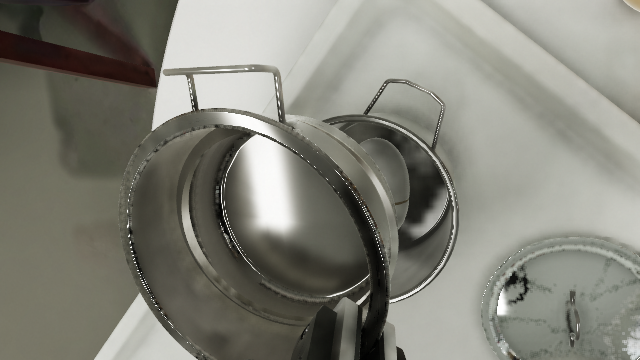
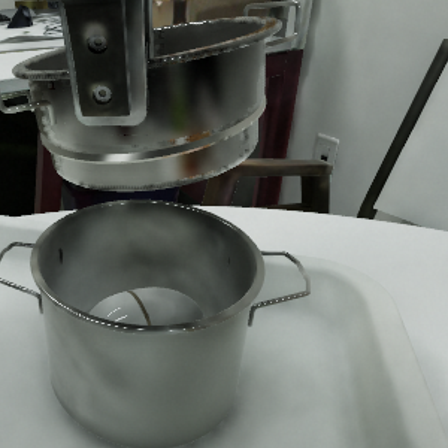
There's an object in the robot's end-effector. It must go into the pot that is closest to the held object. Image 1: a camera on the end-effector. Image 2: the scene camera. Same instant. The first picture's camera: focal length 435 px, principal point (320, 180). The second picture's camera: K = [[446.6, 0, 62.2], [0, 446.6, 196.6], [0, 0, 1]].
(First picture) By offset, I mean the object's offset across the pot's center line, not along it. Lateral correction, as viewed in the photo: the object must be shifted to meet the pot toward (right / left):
Right

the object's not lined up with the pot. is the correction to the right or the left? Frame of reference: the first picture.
to the right

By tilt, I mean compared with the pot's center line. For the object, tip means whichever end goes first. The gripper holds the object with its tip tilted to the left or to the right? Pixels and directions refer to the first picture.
The tip is tilted to the right.

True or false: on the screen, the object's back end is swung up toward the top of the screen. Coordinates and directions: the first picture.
False

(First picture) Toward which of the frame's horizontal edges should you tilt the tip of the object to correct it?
Toward the bottom edge

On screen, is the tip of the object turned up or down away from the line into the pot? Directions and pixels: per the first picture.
up

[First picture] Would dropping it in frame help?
Yes
